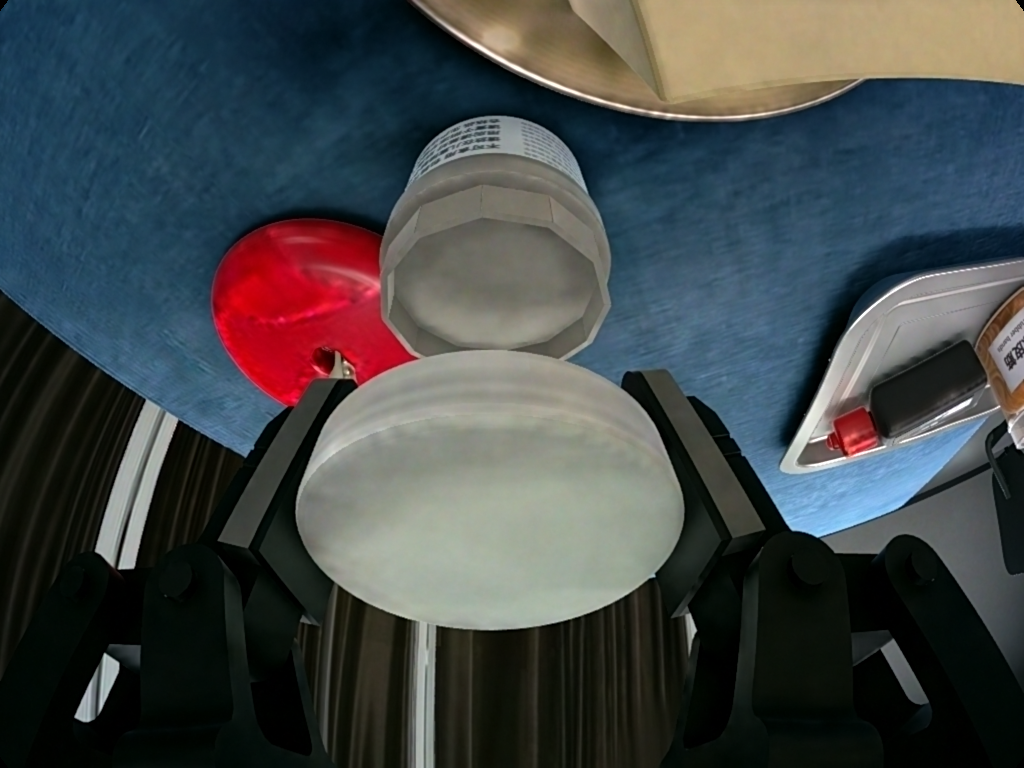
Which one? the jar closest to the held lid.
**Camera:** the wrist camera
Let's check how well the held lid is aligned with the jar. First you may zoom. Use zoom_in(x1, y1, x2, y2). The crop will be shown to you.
zoom_in(240, 130, 810, 700)
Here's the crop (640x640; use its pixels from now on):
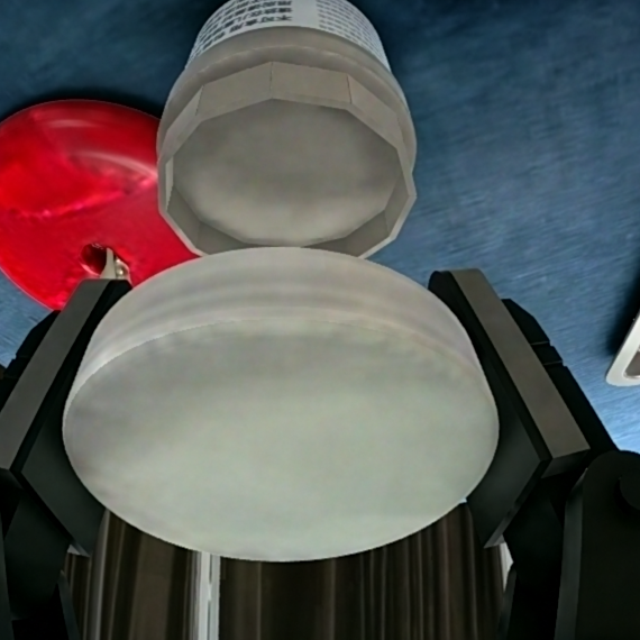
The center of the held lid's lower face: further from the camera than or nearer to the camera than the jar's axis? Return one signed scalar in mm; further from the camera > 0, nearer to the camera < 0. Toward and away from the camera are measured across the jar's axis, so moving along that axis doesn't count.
0
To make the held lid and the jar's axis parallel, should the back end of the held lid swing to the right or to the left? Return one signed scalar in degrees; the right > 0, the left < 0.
-1
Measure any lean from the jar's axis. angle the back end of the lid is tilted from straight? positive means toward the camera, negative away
+18°
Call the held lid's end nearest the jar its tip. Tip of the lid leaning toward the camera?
No
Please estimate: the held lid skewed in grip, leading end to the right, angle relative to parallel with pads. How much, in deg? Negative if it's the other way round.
0
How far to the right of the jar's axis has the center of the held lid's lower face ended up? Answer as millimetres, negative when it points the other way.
0
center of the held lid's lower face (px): [280, 414]
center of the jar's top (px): [284, 202]
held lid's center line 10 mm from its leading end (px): [281, 479]
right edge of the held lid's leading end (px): [469, 408]
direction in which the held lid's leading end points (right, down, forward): [-0.04, -0.60, 0.80]
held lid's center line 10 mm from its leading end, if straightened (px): [280, 488]
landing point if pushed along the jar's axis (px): [283, 203]
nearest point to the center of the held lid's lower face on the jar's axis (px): [282, 413]
